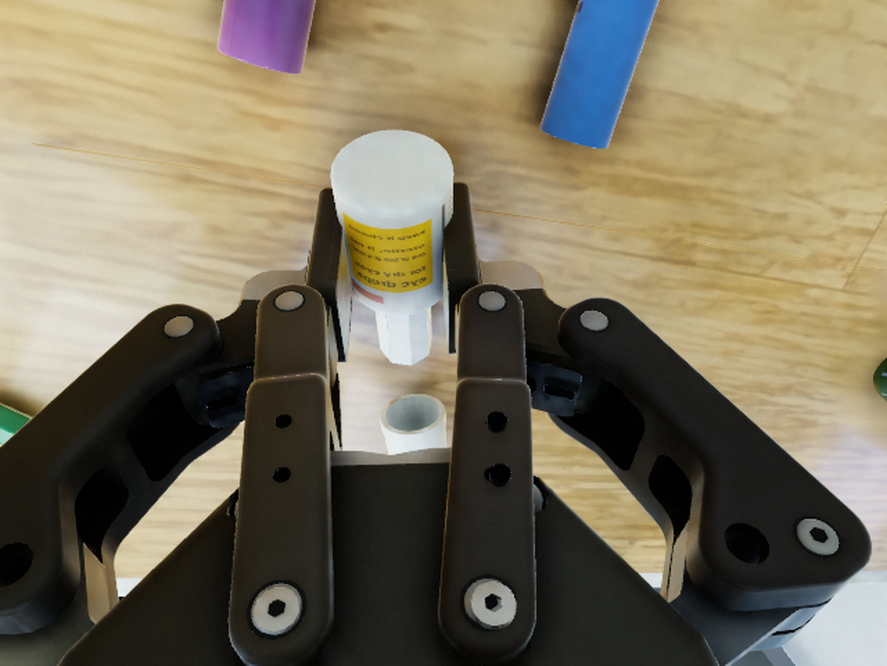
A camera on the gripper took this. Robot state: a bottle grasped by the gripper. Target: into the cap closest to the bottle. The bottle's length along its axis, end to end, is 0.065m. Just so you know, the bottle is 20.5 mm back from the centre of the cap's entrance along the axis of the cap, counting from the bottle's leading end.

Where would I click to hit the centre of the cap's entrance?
[412, 413]
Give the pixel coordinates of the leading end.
[406, 343]
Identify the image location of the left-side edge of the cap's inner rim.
[384, 417]
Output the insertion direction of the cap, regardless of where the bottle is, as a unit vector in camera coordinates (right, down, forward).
[0.09, 0.85, 0.51]
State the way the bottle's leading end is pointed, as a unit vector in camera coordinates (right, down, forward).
[0.00, 0.58, 0.82]
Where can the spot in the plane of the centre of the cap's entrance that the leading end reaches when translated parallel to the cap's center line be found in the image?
[414, 400]
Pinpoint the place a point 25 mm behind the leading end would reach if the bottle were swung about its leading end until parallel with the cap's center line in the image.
[395, 264]
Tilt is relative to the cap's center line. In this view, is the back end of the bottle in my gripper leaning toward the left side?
No
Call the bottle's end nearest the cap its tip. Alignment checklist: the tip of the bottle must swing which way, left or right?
right
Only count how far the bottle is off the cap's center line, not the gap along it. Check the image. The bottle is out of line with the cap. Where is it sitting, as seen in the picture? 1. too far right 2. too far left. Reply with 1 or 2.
1
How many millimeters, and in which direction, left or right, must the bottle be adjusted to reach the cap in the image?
0.9 mm, left
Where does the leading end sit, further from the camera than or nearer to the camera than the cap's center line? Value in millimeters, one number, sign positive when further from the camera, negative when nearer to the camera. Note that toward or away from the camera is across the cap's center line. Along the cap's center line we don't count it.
5.9
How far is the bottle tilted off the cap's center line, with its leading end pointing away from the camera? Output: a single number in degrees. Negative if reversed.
24
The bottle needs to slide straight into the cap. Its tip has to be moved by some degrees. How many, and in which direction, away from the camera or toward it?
24 degrees, toward the camera.
